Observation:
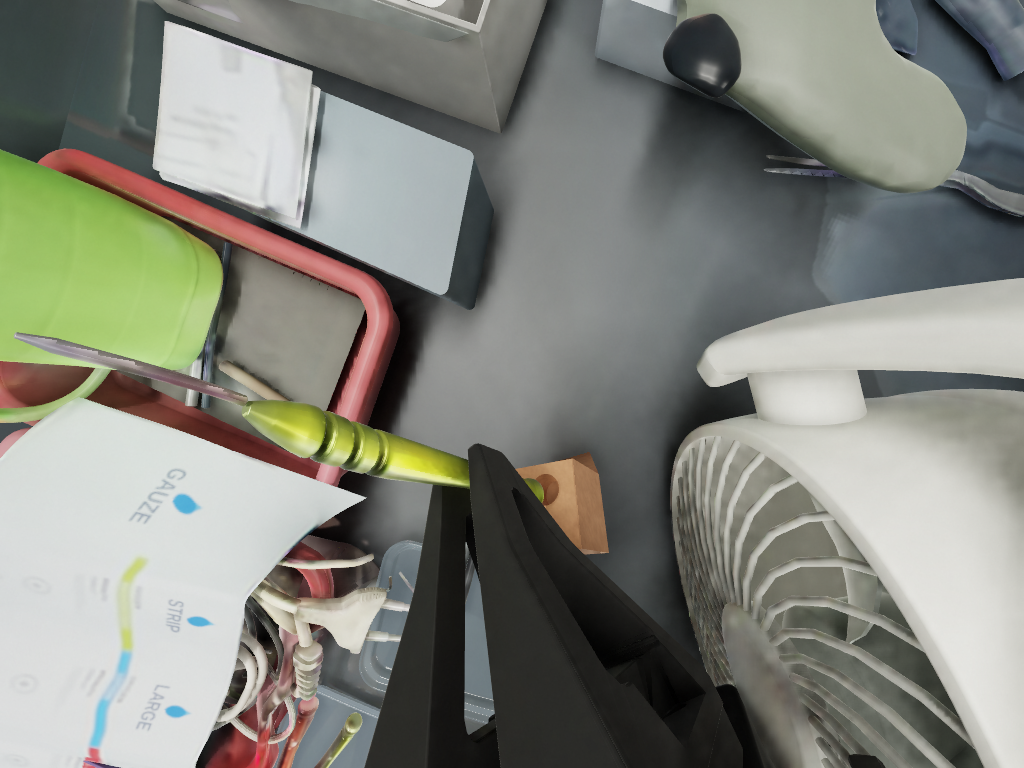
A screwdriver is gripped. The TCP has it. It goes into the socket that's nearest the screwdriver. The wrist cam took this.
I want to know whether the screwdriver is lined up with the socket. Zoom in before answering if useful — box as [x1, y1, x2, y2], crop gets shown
[480, 450, 590, 560]
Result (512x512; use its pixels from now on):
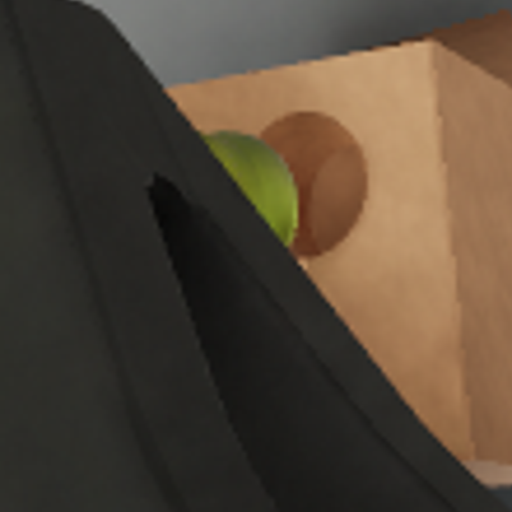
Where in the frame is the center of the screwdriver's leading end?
(243, 213)
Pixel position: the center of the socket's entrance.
(301, 184)
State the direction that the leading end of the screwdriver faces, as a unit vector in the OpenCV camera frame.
[0.51, 0.35, 0.78]
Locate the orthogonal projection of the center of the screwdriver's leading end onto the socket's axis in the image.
(236, 158)
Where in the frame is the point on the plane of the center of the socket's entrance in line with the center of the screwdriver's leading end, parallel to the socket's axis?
(309, 236)
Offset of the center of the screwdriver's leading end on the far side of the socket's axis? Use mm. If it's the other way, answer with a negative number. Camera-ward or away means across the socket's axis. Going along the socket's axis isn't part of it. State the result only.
-2
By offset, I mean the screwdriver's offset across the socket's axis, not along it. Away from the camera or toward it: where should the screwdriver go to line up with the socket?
Away from it
